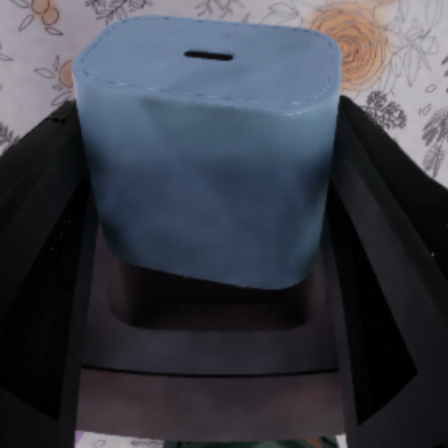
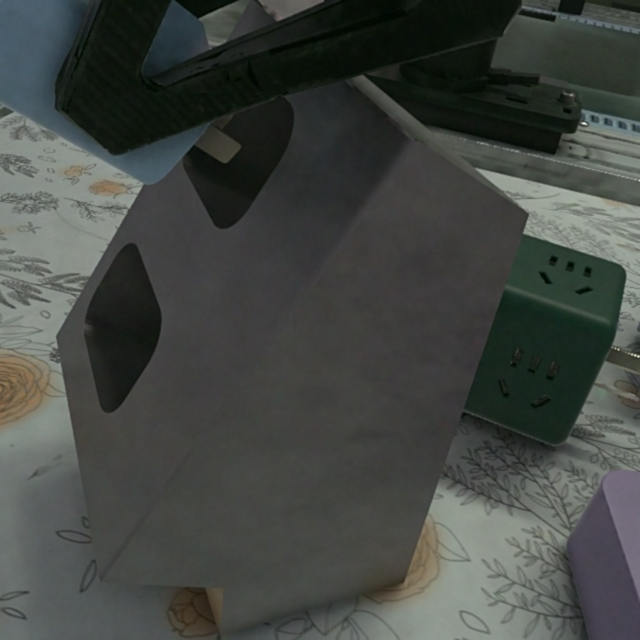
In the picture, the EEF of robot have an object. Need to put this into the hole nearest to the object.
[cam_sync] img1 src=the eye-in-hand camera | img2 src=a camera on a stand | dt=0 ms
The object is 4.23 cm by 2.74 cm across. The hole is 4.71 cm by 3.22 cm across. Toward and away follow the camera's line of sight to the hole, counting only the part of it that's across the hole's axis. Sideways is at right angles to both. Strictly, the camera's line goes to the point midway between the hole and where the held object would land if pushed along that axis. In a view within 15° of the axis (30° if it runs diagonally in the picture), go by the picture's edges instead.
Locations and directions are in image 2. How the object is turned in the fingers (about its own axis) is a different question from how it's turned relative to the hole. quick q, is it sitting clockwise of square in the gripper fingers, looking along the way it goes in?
yes
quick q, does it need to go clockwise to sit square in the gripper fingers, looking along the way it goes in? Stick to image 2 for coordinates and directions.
no
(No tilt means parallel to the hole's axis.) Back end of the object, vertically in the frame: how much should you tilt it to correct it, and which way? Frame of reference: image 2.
5°, down
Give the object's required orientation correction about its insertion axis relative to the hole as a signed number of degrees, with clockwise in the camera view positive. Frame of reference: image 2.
-13°
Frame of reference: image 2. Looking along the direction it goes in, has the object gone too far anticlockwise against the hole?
No
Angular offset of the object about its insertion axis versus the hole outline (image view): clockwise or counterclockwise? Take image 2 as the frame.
clockwise
